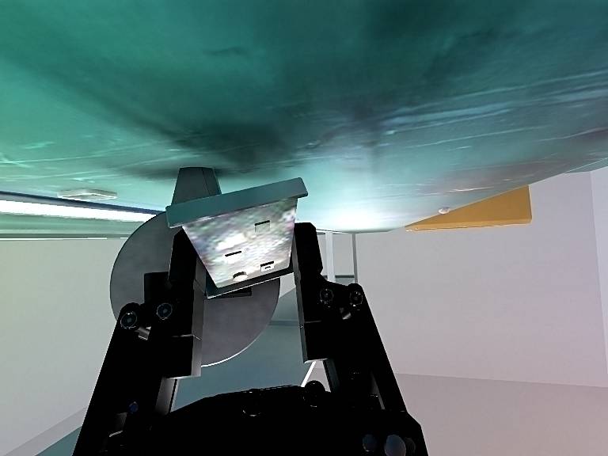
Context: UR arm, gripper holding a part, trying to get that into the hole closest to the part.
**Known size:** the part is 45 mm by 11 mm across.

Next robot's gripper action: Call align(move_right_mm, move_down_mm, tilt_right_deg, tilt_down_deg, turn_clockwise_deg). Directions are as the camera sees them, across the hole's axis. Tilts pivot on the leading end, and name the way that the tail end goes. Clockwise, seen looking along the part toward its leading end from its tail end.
align(-25.0, 5.0, 5, 26, 13)

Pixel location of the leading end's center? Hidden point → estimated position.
[253, 274]

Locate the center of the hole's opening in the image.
[199, 284]

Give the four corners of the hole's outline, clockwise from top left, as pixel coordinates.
[143, 273], [250, 266], [251, 295], [144, 304]

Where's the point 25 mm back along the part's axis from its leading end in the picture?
[249, 253]

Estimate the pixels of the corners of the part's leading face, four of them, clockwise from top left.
[203, 277], [293, 251], [300, 271], [207, 299]

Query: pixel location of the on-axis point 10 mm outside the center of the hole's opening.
[196, 288]

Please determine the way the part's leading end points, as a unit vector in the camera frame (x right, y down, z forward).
[-0.09, 0.48, 0.87]

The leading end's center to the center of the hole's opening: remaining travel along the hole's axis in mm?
Can't tell exactly from nearly end-on: probably 0 to 12 mm. A look from the side would settle it.

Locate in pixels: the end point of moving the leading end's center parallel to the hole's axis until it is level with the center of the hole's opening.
[252, 273]

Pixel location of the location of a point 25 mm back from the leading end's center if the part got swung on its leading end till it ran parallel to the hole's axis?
[254, 281]

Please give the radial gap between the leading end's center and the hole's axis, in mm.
25.5
